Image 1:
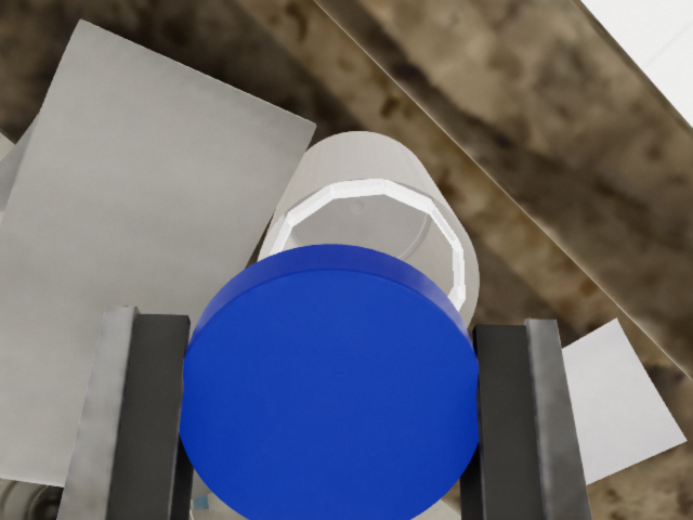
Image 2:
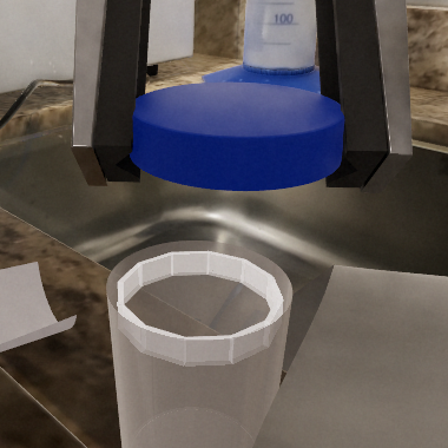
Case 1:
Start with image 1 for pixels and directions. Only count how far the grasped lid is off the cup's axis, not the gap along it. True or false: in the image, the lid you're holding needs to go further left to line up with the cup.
False
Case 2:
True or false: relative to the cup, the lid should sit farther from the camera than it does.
False
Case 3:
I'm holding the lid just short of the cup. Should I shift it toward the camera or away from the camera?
I should shift it toward the camera.
